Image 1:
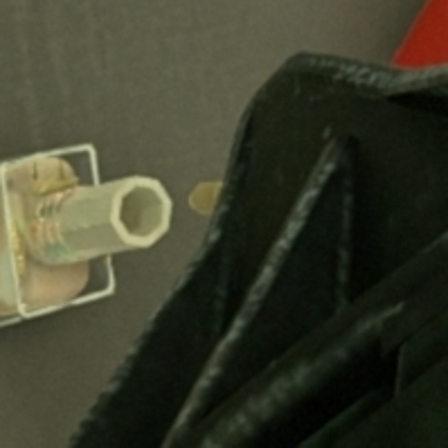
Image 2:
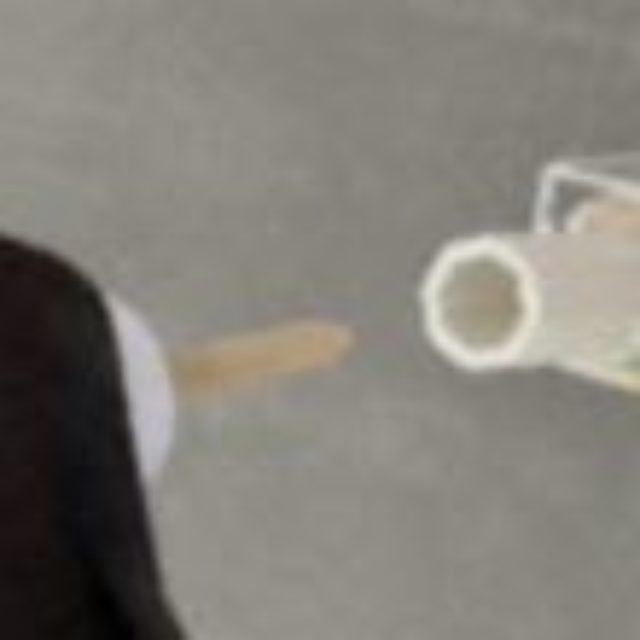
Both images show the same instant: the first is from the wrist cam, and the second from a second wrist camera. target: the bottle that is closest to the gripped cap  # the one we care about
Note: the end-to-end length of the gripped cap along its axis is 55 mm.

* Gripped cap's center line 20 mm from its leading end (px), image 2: (162, 378)

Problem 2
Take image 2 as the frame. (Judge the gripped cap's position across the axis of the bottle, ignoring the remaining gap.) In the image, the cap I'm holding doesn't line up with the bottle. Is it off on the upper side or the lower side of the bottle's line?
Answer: lower
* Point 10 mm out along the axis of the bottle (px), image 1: (175, 204)
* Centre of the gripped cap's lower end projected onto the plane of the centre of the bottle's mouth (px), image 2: (475, 326)
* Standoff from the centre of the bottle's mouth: 18.4 mm

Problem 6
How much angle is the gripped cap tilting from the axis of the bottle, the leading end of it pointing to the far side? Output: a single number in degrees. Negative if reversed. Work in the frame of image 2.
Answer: -3
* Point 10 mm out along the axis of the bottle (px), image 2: (407, 307)
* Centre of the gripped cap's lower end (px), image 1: (194, 200)

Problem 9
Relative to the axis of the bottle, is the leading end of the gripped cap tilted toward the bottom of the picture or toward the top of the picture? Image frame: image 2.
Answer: Up

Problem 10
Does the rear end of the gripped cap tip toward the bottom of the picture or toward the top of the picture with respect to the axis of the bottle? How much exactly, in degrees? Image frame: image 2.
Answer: Down, 6°
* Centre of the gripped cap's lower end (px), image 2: (338, 337)
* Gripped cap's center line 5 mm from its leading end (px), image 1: (210, 197)
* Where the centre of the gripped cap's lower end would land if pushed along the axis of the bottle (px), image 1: (130, 213)
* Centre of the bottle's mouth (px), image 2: (480, 303)

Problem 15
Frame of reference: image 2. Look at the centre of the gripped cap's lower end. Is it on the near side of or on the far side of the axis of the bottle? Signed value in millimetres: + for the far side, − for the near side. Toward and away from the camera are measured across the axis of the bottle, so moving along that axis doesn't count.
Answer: 0.7
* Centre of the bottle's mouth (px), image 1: (141, 211)
